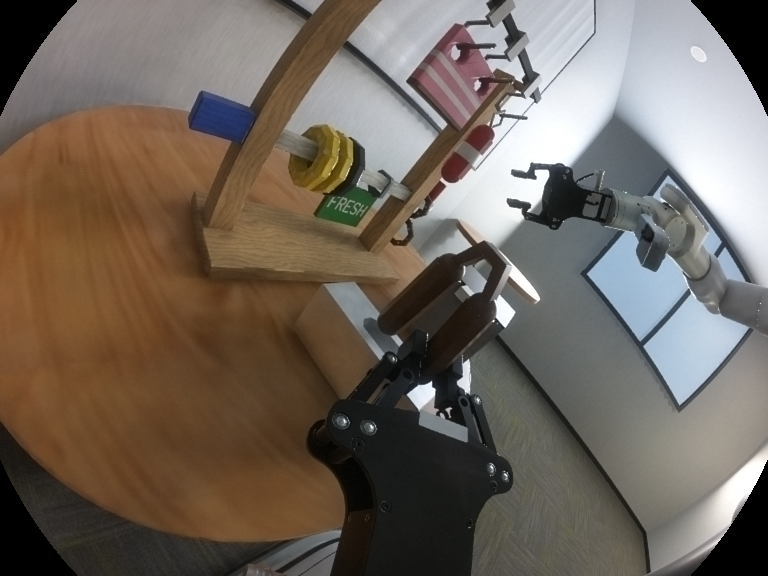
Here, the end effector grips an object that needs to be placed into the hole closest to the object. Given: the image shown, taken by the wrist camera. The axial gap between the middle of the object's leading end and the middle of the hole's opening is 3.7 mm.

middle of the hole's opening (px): (392, 350)
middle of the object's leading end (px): (397, 353)
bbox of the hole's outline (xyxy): [363, 317, 420, 385]
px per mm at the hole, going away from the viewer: 0.9
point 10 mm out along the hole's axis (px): (402, 340)
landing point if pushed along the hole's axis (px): (393, 357)
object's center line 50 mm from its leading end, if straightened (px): (457, 295)

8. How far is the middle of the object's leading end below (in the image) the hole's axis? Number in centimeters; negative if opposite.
0.36

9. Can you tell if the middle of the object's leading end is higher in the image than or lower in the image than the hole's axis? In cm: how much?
lower, 0.36 cm

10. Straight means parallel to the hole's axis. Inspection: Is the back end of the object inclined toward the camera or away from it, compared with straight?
The back end is inclined 5° toward the camera.

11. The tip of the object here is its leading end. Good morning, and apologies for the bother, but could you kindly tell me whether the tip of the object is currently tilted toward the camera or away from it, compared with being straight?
Away

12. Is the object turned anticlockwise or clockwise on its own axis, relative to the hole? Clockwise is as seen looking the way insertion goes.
clockwise

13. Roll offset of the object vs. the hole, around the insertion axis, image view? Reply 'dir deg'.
cw 9

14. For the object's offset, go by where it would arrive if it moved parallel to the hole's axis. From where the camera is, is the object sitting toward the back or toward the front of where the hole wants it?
front

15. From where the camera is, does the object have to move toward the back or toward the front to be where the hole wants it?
back
